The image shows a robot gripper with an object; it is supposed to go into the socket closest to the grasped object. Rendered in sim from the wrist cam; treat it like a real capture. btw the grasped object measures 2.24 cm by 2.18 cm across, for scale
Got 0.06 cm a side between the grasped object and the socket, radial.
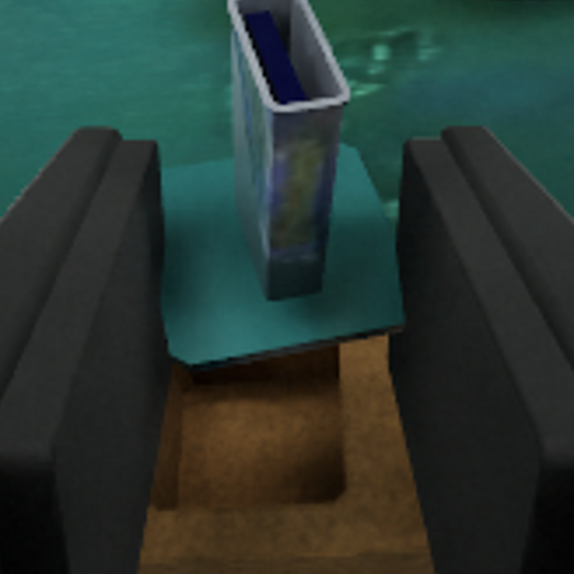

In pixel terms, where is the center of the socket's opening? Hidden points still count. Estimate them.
(246, 412)
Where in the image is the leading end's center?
(272, 259)
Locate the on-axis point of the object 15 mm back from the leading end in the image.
(277, 132)
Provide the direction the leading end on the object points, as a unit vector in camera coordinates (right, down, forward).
[-0.02, 0.61, 0.79]
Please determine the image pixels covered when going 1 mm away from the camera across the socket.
7.3
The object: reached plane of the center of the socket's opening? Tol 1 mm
No
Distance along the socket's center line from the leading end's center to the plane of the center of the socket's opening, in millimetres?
30.3 mm
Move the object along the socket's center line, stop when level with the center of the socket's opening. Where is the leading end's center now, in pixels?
(307, 410)
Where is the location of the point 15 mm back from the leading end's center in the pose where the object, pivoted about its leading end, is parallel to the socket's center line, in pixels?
(244, 142)
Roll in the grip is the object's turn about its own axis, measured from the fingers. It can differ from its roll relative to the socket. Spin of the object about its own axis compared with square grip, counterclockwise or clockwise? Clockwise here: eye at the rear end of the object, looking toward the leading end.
Counterclockwise
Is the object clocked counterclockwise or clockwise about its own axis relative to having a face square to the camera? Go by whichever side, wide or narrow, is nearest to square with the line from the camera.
Counterclockwise
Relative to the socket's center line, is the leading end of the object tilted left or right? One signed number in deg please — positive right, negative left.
-10
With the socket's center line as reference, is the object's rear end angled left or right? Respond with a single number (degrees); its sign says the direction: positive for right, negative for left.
+10
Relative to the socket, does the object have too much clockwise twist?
No.
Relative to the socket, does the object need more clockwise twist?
Yes.
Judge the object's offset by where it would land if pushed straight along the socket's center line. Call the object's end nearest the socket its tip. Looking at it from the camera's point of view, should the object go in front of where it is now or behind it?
behind
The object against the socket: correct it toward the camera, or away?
away
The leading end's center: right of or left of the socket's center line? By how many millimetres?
7.1 mm right
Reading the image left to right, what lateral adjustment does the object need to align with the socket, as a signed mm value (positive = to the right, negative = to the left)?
-7.1 mm
